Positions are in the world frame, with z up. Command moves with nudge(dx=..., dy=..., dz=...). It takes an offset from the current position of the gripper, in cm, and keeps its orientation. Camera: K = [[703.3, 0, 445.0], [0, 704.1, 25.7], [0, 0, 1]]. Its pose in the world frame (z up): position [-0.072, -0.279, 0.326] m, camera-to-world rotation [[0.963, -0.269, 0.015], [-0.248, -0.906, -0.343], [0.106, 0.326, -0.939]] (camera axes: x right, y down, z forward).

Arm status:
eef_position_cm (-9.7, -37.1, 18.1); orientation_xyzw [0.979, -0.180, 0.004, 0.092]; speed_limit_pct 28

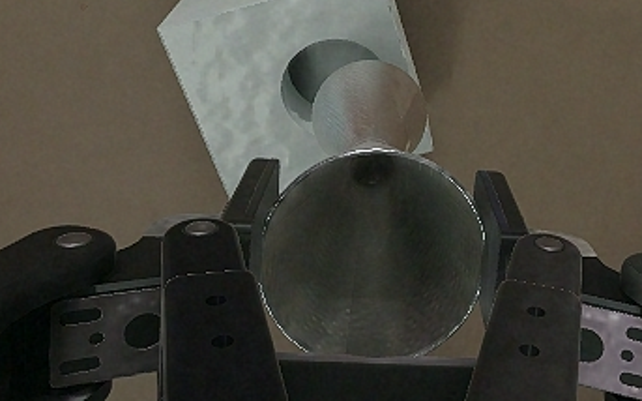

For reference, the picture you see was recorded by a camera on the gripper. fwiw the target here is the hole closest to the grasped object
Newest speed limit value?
28%
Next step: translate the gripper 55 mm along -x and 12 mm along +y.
nudge(dx=-5.5, dy=1.2, dz=0.0)
